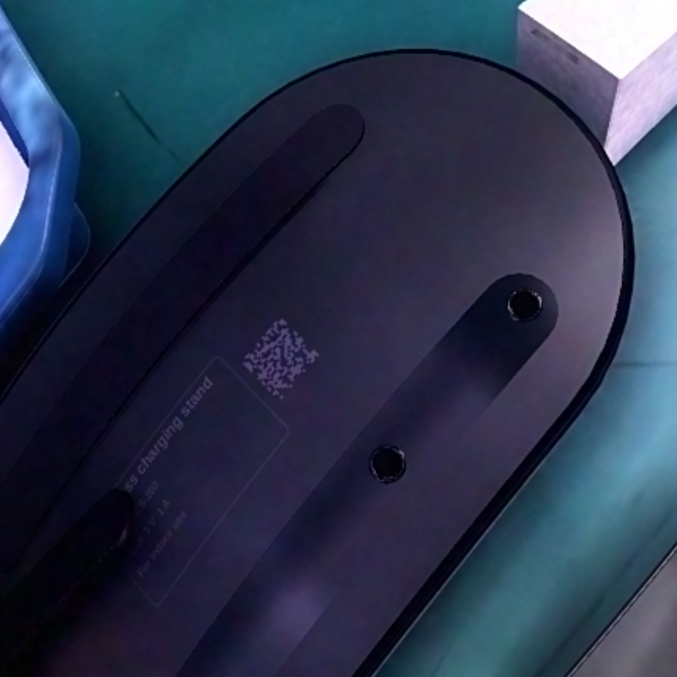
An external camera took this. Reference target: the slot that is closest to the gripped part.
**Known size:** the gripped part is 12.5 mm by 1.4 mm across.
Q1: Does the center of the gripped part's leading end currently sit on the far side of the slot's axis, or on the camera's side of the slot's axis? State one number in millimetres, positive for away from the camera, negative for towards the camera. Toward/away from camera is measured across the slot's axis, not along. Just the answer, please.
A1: 0
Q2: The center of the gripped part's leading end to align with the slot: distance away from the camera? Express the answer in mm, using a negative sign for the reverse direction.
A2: 0
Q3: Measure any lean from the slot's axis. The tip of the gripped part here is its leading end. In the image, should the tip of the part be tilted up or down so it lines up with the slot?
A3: up
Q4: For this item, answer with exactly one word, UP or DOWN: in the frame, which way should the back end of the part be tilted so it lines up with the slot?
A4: DOWN
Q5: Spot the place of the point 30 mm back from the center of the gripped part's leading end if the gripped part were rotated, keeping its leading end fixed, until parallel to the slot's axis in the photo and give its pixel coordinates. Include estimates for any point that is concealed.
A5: (50, 622)
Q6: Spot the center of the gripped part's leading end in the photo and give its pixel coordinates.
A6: (130, 500)
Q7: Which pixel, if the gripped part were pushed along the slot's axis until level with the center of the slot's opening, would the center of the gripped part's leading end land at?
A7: (557, 46)
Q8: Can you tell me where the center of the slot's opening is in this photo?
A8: (555, 45)
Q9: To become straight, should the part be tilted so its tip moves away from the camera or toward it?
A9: It should be tilted so its tip moves away from the camera.
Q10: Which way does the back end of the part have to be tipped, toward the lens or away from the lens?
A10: Toward the lens
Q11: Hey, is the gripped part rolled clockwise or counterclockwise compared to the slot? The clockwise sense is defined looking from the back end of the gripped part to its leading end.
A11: counterclockwise
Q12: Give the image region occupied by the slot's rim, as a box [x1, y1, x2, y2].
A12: [530, 25, 580, 66]
